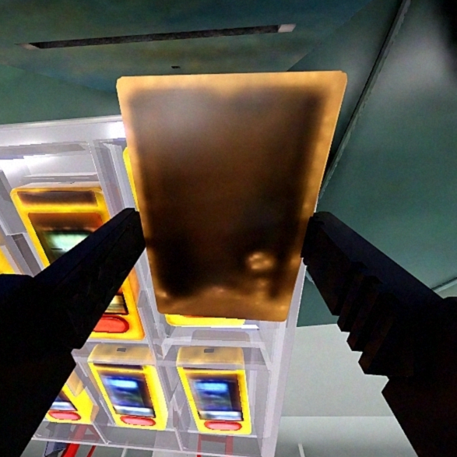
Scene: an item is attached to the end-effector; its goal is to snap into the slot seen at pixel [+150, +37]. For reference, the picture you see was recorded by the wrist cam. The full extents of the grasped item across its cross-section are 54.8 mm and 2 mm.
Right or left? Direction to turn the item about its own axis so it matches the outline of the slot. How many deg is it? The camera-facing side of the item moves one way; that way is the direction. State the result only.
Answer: right, 0.3 degrees
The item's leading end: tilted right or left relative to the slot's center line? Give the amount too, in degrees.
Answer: right, 1.0 degrees
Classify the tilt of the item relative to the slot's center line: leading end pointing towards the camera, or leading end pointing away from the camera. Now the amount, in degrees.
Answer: towards, 2.2 degrees
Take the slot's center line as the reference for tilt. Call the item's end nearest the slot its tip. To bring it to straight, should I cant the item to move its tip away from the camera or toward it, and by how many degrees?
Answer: Tip away from the camera, 2.2°
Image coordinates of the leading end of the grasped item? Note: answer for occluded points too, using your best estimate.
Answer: [226, 74]
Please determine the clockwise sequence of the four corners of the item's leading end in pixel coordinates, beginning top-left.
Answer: [115, 76], [349, 70], [344, 71], [119, 78]
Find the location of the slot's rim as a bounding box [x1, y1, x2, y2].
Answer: [27, 24, 281, 48]
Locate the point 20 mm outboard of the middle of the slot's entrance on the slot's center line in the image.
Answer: [161, 133]
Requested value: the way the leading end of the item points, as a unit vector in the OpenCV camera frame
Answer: [-0.01, -0.90, -0.44]
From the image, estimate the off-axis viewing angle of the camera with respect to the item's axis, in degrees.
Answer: 81.4 degrees
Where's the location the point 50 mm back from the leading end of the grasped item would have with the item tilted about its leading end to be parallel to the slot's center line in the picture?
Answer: [225, 249]
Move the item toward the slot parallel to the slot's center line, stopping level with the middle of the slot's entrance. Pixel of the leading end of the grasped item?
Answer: [227, 35]
